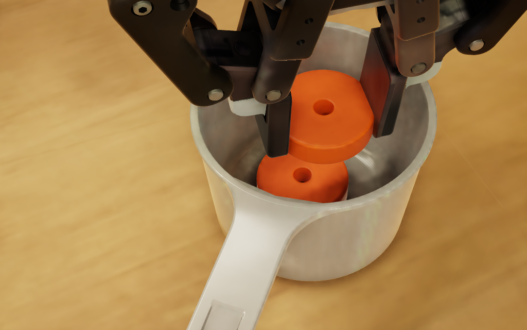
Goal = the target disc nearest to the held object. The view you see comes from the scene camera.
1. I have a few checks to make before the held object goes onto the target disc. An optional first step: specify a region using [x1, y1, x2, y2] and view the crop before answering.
[210, 70, 410, 270]
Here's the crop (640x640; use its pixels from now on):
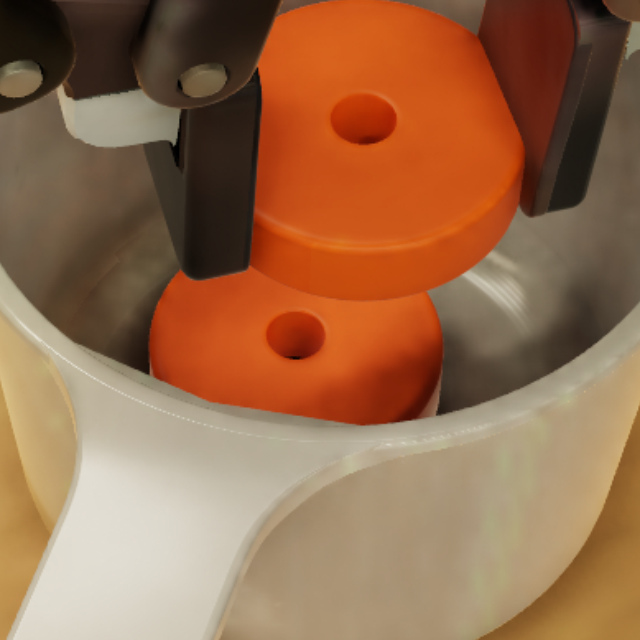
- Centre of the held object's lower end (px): (359, 174)
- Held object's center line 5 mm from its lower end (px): (361, 146)
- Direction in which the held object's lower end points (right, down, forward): [0.01, 0.59, 0.81]
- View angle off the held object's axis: 39°
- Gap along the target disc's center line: 33.0 mm
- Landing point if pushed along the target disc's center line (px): (350, 343)
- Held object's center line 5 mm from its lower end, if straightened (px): (361, 146)
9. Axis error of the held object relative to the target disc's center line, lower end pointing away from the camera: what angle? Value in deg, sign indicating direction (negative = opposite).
0
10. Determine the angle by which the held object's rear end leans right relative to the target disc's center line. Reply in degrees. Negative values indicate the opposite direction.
1
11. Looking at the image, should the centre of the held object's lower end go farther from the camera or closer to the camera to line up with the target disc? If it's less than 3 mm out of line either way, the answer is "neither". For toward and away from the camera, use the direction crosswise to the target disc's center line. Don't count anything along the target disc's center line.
neither
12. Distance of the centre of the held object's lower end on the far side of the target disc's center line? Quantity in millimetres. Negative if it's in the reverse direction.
-0.4
